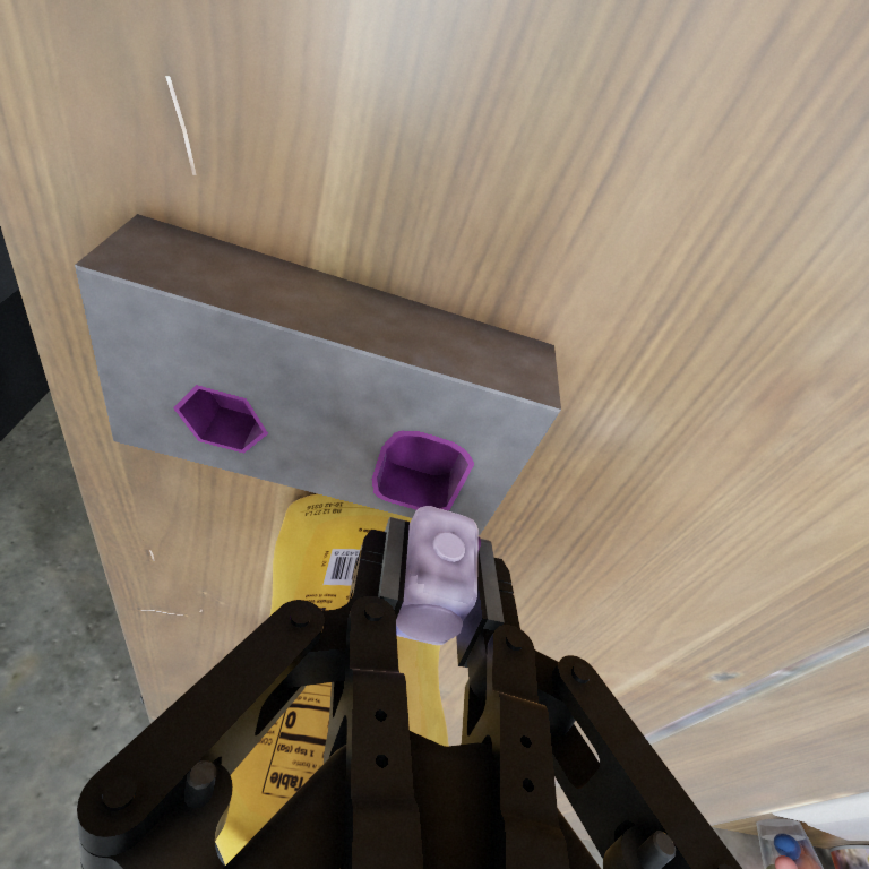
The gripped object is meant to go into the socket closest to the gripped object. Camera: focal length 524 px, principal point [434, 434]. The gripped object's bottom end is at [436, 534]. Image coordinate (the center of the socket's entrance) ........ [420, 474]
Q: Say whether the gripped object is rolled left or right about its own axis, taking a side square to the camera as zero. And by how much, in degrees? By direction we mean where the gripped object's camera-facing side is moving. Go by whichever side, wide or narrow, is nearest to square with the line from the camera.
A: Right, 15 deg
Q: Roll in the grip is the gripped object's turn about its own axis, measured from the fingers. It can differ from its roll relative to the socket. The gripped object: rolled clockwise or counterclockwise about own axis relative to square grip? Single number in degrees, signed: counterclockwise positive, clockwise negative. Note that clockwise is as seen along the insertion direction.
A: -1
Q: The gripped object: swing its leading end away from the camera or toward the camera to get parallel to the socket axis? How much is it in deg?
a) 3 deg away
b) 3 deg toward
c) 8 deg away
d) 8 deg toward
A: b
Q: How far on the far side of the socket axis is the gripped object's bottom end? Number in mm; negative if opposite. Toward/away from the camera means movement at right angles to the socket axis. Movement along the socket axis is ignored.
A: 1.9
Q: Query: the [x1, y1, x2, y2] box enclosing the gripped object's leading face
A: [398, 500, 477, 563]
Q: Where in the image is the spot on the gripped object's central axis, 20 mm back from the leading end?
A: [432, 584]
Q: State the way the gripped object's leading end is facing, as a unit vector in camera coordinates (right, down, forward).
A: [0.07, -0.66, 0.75]
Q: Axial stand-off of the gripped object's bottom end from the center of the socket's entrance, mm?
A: 24.3 mm
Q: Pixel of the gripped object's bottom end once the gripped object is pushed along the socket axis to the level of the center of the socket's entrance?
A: [442, 480]
